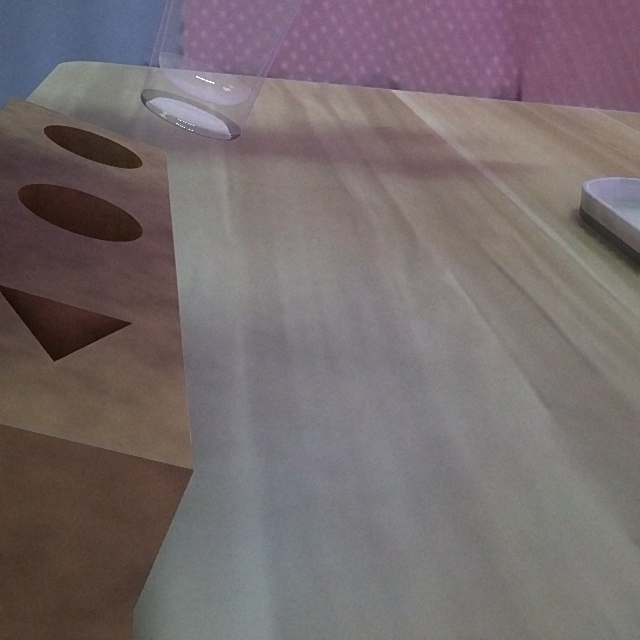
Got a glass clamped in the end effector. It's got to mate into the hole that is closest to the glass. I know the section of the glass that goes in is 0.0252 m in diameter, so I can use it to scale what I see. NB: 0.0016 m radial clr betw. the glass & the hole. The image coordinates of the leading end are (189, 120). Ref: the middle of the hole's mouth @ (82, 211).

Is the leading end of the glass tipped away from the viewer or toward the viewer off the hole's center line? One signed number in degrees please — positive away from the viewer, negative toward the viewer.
2
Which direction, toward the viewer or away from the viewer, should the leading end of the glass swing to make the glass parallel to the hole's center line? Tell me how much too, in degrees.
2° toward
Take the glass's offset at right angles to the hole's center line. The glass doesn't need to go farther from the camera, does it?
No, it doesn't.
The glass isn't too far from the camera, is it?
Yes, it is.
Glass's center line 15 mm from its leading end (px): (211, 57)
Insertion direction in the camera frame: [-0.39, 0.85, 0.35]
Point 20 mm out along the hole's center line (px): (109, 129)
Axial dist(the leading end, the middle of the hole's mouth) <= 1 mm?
No
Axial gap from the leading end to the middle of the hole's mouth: 26.7 mm
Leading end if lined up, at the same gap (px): (118, 101)
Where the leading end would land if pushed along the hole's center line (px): (151, 223)
